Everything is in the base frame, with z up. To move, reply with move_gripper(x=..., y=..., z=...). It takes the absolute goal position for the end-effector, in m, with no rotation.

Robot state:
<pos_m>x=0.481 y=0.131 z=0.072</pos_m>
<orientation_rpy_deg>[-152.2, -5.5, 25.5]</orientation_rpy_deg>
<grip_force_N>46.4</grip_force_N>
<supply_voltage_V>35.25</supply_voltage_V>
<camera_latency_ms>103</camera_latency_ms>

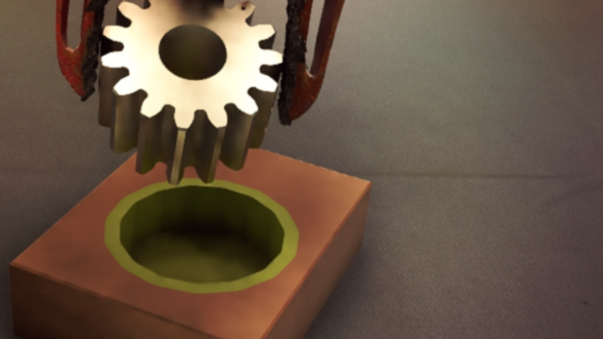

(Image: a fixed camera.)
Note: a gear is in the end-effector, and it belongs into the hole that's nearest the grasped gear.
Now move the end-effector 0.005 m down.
move_gripper(x=0.481, y=0.131, z=0.067)
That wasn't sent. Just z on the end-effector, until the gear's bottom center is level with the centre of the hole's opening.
move_gripper(x=0.481, y=0.131, z=0.031)
